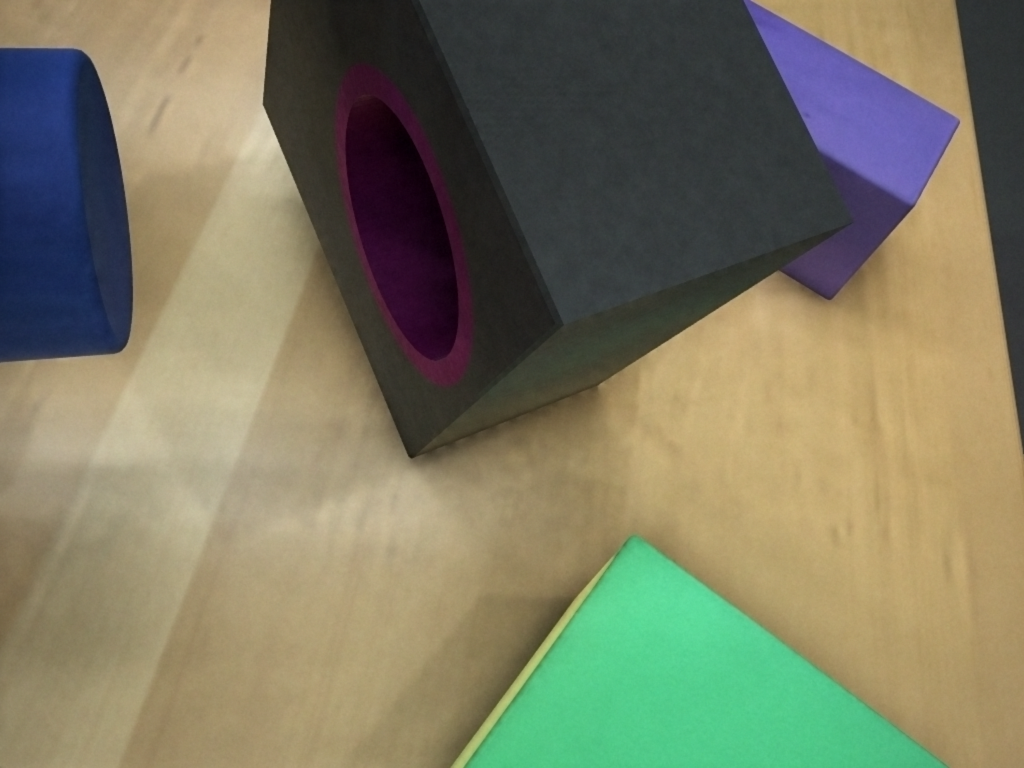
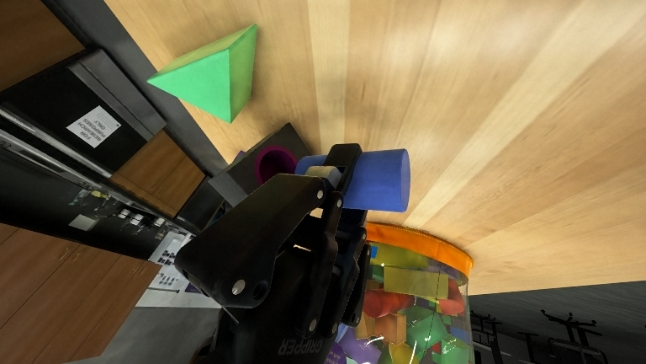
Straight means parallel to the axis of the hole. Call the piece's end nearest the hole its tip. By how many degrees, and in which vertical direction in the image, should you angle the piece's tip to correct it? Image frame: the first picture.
13° up

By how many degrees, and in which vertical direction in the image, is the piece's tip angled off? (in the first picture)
13° down

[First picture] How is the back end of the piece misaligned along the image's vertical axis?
Tilted up

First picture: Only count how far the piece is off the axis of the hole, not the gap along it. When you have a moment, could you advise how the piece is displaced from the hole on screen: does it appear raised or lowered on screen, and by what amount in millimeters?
Raised, 14.1 mm

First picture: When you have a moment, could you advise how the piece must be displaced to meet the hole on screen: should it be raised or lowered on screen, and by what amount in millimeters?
Lowered, 14.1 mm

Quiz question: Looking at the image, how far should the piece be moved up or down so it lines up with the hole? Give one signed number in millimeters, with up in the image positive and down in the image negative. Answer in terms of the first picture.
-14.1 mm

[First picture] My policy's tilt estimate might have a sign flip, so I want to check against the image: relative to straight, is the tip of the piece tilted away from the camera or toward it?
The tip is tilted toward the camera.

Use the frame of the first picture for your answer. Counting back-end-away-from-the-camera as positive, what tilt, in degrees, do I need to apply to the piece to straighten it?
-10 degrees

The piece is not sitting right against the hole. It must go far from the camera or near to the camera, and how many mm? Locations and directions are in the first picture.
Far from the camera, by 4.7 mm.

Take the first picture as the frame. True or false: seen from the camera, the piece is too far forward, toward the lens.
True
